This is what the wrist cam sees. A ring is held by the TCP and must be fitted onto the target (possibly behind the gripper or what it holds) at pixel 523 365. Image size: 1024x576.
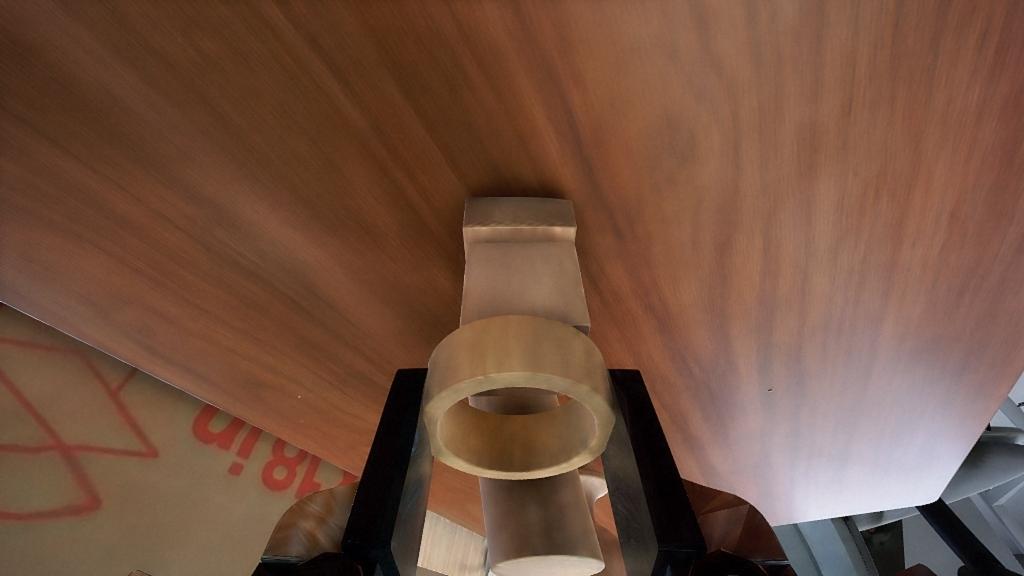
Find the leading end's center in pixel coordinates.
[516, 374]
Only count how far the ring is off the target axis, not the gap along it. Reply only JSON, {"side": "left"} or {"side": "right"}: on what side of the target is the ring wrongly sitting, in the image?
{"side": "left"}
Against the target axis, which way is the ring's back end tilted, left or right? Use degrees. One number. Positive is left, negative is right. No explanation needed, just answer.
0.4
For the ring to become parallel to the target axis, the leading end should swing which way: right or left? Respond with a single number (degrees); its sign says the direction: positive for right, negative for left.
-0.4
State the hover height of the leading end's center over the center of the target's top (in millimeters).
2
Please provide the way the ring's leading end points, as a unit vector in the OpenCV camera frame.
[-0.01, -0.66, 0.76]
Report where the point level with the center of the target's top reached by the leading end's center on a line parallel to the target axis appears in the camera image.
[515, 365]
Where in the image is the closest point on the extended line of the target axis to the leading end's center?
[524, 374]
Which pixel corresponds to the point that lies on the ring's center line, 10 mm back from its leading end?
[516, 412]
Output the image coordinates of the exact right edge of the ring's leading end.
[603, 372]
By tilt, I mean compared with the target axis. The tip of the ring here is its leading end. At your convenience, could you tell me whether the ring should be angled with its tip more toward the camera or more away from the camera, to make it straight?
Toward
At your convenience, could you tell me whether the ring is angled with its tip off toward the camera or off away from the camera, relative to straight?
Away
